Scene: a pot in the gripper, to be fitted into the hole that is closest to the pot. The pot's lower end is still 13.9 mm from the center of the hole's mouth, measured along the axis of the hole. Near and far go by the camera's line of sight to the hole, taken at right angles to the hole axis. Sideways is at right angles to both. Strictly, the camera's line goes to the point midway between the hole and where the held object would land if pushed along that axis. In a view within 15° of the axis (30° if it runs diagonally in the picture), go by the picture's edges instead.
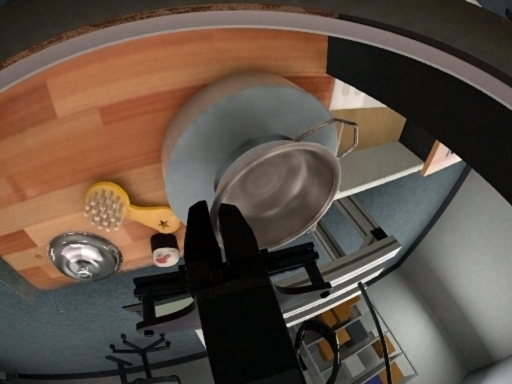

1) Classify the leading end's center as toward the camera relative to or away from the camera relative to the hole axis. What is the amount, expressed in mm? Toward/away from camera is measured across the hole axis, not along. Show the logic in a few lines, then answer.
Leading end at (262, 179), hole at (261, 177)
Gap along the axis ≈ 13.9 mm
Pushed straight in, it lands at (255, 168)
Its miss has a component of 10.4 px toward the camera
Scale that way ≈ 0.91 px/mm
Offset = 10.4 / 0.91 = 11.4 mm
=> 11.4 mm toward

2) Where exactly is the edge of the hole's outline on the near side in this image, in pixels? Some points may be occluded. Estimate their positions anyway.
(239, 144)

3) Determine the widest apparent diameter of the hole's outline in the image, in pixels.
97

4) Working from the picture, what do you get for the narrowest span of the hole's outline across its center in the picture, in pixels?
69

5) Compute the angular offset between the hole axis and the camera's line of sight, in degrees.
46
